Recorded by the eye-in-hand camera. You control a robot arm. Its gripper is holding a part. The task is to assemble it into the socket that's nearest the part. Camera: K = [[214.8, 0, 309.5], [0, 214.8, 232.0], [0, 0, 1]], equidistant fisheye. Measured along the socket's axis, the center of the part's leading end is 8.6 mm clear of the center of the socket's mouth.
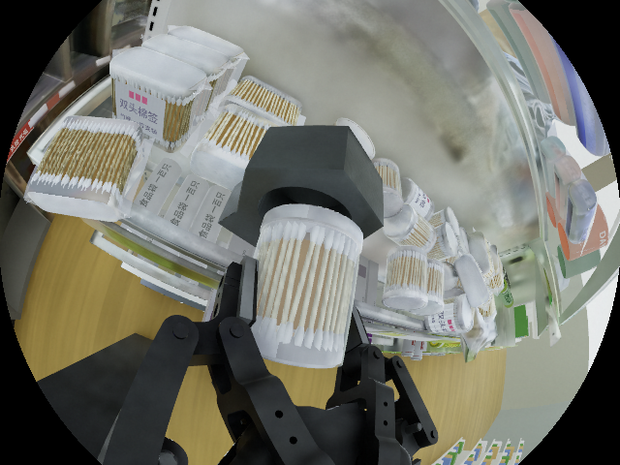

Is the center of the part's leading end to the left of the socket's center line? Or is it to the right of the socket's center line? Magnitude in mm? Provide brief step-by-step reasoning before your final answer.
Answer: Leading end at (312, 231), socket at (304, 219)
Gap along the axis ≈ 8.6 mm
Pushed straight in, it lands at (315, 219)
Its miss has a component of 10.8 px to the right
Scale that way ≈ 1.62 px/mm
Offset = 10.8 / 1.62 = 6.7 mm
Answer: right, 6.7 mm
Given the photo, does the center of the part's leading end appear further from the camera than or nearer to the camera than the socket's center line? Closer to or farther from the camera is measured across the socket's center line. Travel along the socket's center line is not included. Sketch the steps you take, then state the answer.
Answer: Leading end at (312, 231), socket at (304, 219)
Gap along the axis ≈ 8.6 mm
Pushed straight in, it lands at (315, 219)
Its miss has a component of 2.6 px nearer to the camera
Scale that way ≈ 0.88 px/mm
Offset = 2.6 / 0.88 = 3.0 mm
Answer: nearer
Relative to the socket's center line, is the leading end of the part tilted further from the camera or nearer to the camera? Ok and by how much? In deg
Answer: nearer, 5 degrees
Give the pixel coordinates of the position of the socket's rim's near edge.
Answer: (309, 188)
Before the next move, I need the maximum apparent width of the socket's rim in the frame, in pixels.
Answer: 97 px
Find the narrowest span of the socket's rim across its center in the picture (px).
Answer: 53 px
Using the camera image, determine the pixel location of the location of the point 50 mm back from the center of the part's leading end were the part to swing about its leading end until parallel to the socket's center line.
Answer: (294, 316)
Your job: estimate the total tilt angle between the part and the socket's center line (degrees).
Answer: 5 degrees
